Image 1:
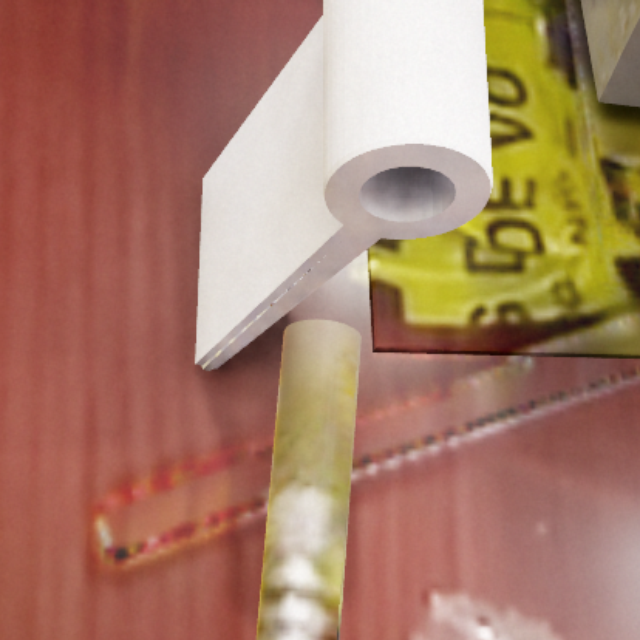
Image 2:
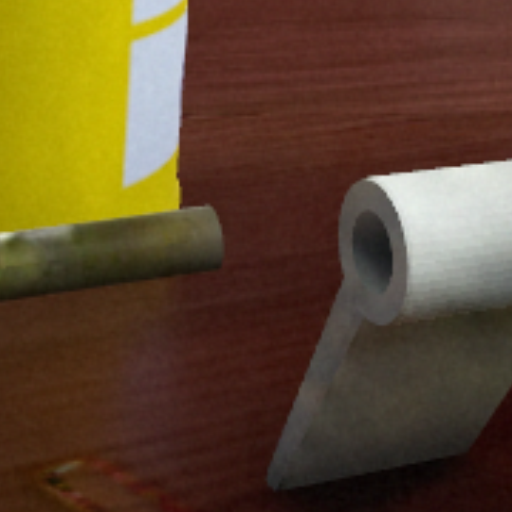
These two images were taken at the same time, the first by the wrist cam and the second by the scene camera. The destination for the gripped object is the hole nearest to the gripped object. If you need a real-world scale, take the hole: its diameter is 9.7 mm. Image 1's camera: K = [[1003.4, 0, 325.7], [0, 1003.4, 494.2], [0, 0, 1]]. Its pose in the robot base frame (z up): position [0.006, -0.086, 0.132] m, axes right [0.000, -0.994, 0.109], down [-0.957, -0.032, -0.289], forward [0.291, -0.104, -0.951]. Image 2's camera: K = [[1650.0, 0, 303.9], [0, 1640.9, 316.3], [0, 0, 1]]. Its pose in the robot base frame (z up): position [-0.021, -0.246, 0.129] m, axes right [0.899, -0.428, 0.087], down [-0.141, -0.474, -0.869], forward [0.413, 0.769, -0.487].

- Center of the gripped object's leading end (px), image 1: (322, 335)
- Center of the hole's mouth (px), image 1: (407, 195)
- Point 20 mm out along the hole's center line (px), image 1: (412, 379)
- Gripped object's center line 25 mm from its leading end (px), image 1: (303, 596)
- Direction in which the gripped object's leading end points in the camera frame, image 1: [0.07, -0.97, 0.25]
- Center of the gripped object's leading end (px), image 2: (213, 237)
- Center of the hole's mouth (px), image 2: (372, 252)
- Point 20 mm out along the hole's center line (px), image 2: (207, 275)
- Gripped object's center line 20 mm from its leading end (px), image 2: (38, 263)
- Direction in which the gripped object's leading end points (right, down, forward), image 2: [0.93, -0.15, 0.34]
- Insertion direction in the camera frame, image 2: [0.90, -0.14, 0.41]
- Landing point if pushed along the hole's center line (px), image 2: (338, 221)
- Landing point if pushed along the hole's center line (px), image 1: (322, 190)

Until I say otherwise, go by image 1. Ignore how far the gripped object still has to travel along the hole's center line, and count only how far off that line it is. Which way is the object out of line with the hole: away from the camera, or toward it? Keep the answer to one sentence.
It is out of line toward the camera.

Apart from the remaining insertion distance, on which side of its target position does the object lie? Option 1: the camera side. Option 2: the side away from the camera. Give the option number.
1

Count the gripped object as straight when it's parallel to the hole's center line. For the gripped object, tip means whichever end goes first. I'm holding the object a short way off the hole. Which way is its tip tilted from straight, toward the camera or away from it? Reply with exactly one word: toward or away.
toward

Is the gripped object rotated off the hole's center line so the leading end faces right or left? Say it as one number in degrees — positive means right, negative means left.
4

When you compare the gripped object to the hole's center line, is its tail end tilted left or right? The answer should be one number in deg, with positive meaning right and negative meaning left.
-4

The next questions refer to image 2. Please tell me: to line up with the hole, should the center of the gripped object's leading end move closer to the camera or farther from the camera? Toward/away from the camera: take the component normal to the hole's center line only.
Closer

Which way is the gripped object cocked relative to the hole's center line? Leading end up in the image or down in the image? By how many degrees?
Up, 1°
